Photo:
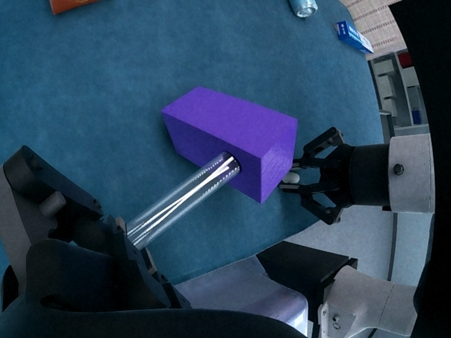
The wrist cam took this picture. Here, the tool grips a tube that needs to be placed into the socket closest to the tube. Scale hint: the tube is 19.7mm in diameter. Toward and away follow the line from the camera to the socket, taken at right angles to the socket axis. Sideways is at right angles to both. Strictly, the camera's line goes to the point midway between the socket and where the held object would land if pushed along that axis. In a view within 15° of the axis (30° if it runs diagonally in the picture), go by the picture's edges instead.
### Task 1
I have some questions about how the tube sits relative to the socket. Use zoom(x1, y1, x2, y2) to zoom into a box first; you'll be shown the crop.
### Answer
zoom(150, 100, 280, 230)
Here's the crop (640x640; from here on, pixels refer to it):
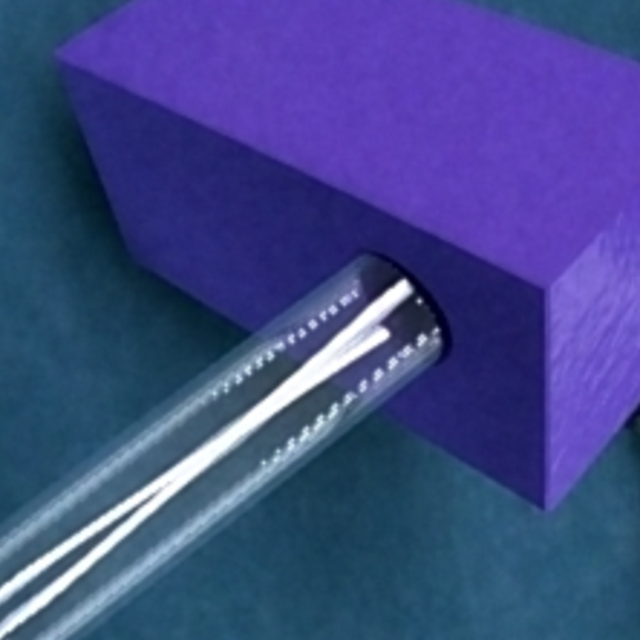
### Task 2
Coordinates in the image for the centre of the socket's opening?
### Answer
(394, 307)
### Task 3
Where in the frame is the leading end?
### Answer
(398, 307)
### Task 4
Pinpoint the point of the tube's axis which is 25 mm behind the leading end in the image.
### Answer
(273, 403)
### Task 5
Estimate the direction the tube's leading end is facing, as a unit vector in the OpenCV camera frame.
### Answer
[0.74, -0.57, 0.35]
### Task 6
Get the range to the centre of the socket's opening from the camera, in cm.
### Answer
18.2 cm
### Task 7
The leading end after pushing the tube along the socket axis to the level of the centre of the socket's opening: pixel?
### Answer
(427, 280)
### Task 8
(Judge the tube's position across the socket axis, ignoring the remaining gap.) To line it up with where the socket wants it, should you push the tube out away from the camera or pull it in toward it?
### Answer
Push out
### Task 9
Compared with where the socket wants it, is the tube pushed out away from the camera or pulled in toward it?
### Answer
Pulled in
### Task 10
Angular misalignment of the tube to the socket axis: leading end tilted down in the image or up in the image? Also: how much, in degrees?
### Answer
6° down
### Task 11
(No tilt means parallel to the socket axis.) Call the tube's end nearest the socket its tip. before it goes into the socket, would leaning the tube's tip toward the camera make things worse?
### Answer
yes
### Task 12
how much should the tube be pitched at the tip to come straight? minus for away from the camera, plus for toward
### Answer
-5°
